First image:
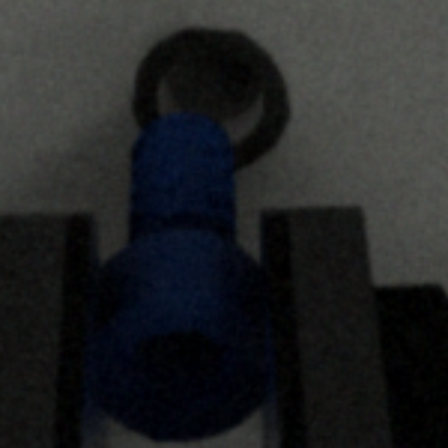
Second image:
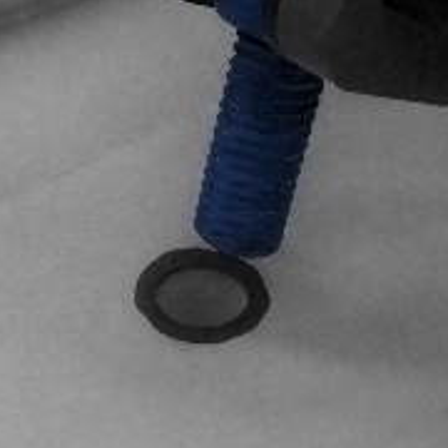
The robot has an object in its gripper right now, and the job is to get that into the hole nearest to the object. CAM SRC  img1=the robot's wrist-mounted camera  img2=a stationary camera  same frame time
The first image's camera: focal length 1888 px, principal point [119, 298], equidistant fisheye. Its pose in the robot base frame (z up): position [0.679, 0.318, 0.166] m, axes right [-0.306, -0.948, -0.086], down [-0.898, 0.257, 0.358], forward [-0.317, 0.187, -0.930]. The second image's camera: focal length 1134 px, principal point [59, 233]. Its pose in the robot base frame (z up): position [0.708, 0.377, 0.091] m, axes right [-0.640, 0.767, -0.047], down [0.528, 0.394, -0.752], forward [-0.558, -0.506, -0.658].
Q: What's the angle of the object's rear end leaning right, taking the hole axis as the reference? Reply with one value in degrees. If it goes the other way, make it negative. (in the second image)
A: +8
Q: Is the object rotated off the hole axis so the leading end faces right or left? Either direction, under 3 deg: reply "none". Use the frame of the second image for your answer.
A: left
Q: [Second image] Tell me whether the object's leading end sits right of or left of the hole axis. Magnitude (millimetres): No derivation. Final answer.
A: right, 2.8 mm
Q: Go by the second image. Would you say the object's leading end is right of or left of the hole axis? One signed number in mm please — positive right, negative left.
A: +2.8
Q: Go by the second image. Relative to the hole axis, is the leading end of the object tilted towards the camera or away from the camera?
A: towards
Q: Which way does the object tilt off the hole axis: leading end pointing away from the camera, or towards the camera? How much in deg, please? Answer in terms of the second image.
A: towards, 12 deg
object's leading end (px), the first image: [182, 152]
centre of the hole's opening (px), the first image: [210, 102]
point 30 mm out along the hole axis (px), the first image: [191, 217]
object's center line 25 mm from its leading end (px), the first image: [185, 340]
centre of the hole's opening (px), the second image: [201, 293]
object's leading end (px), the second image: [236, 235]
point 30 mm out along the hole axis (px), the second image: [215, 15]
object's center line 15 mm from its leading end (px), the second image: [273, 82]
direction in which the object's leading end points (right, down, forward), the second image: [-0.13, 0.86, 0.50]
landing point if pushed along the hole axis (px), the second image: [231, 295]
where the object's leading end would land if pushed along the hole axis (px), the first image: [187, 126]
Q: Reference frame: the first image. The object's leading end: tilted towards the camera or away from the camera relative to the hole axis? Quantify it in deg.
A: towards, 14 deg
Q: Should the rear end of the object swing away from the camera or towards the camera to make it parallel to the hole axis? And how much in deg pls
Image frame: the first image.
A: towards, 14 deg
